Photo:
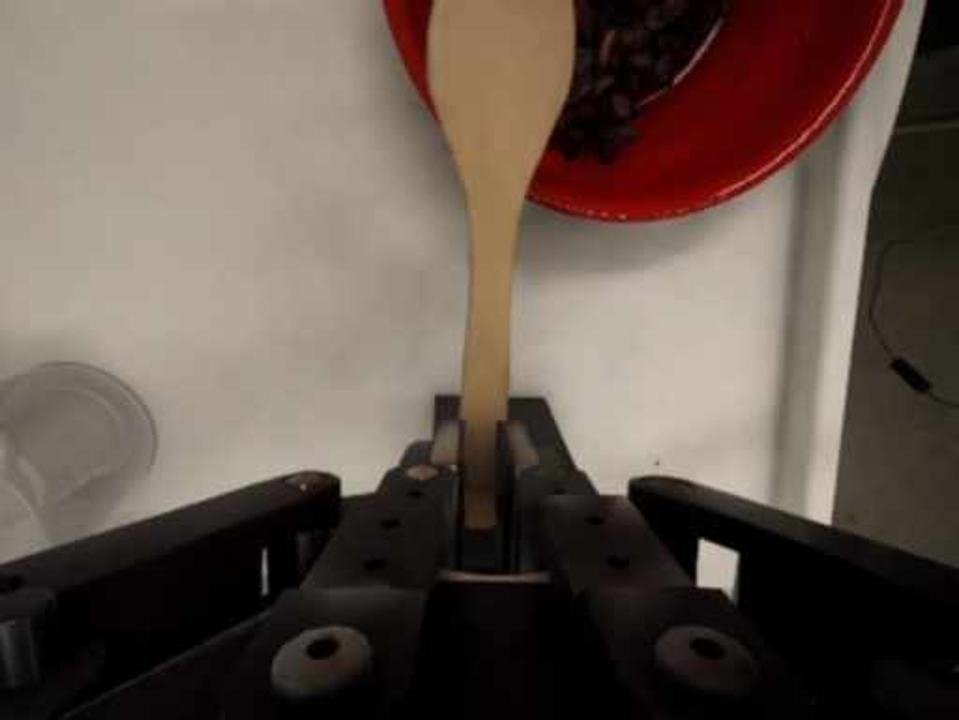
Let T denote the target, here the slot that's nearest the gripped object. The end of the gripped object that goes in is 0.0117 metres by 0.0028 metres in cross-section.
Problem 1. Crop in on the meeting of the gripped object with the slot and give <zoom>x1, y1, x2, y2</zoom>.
<zoom>340, 360, 620, 640</zoom>
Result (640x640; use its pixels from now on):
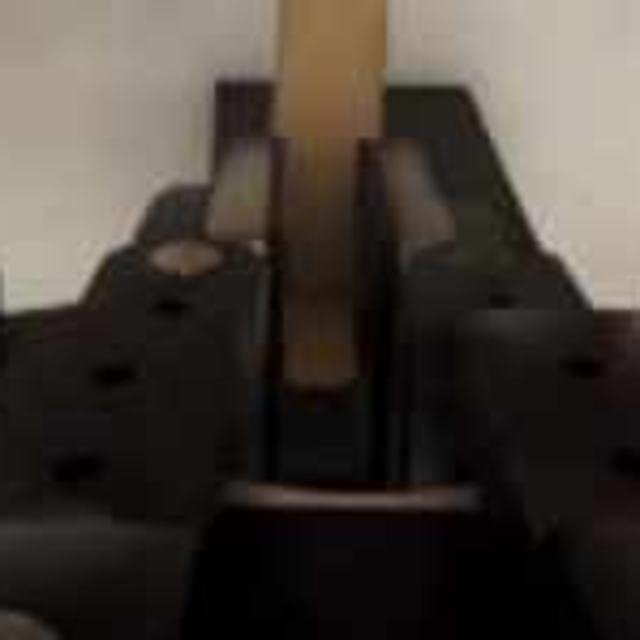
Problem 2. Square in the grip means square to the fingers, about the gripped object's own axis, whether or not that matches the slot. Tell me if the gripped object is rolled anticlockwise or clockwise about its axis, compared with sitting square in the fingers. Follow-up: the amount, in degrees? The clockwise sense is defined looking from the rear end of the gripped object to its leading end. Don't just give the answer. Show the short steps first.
Across its leading end, its midline runs from [279, 382] to [354, 385]
Square in the fingers, that would run from [279, 382] to [354, 384]
So it's rolled about 1° clockwise
Answer: clockwise, 1°
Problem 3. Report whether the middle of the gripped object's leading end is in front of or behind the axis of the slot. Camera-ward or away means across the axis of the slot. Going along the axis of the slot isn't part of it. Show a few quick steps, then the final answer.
Leading end at [317, 383], slot at [339, 491]
Gap along the axis ≈ 10.6 mm
Pushed straight in, it lands at [312, 461]
Its miss has a component of 27.4 px away from the viewer
Scale that way ≈ 5.8 px/mm
Offset = 27.4 / 5.8 = 4.7 mm
Answer: behind
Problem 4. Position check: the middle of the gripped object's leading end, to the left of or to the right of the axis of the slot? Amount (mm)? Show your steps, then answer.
Leading end at [317, 383], slot at [339, 491]
Gap along the axis ≈ 10.6 mm
Pushed straight in, it lands at [312, 461]
Its miss has a component of 28.9 px to the left
Scale that way ≈ 8.71 px/mm
Offset = 28.9 / 8.71 = 3.3 mm
Answer: left, 3.3 mm
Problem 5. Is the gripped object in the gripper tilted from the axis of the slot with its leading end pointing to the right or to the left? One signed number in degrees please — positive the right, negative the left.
1
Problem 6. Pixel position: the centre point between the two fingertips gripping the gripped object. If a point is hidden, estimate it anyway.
[323, 220]
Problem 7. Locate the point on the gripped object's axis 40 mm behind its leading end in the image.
[333, 53]
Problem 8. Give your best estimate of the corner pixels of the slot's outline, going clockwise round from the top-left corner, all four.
[280, 478], [395, 478], [400, 504], [281, 504]
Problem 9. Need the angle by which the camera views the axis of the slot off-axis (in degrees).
51°
